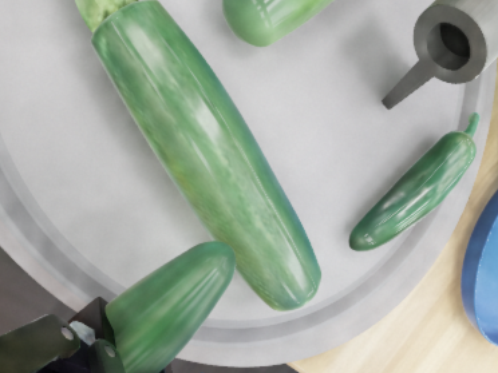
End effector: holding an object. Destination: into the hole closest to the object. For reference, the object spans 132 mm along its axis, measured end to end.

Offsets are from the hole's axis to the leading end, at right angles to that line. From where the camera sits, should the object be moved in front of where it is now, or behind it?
in front
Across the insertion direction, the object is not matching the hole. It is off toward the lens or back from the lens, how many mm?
Back from the lens, 9.9 mm.
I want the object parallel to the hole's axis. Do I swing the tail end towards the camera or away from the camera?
towards
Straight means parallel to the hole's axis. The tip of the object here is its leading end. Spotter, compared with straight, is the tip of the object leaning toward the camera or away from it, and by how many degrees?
Toward the camera, 5°
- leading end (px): [231, 246]
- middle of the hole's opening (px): [447, 47]
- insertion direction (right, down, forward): [0.70, -0.70, 0.15]
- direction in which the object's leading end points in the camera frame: [0.72, -0.69, 0.06]
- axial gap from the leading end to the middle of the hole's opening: 139.4 mm
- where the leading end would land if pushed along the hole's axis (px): [431, 53]
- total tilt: 5°
